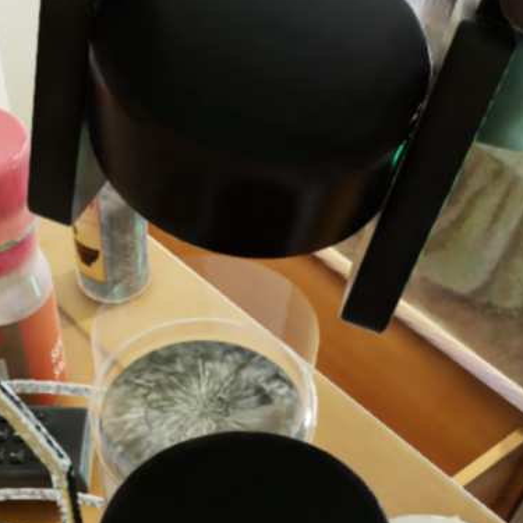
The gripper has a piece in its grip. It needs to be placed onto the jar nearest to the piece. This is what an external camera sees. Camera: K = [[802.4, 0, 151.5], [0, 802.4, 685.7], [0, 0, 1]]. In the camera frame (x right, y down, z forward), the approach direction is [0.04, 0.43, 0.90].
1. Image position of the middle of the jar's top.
x=202, y=394
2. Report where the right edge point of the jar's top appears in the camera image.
x=319, y=397
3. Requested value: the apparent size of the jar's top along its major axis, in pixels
231 px
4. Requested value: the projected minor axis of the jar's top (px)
172 px
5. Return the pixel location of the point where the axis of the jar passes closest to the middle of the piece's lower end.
x=209, y=153
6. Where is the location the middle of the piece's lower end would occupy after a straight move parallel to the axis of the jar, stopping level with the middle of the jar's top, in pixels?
x=229, y=376
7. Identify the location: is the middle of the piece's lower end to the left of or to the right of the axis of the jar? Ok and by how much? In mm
right, 5 mm
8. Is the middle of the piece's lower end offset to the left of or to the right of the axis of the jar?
right
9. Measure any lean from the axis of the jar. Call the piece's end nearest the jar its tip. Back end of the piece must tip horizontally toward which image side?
Left
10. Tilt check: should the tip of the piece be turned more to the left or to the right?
right
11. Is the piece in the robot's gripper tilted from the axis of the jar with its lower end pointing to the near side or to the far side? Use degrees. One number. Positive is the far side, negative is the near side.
8
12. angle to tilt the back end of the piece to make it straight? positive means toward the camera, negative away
-8°
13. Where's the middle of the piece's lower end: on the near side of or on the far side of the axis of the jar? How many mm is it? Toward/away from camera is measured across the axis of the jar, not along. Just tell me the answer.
far side, 5 mm
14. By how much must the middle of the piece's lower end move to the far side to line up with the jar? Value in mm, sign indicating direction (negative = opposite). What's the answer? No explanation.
-5
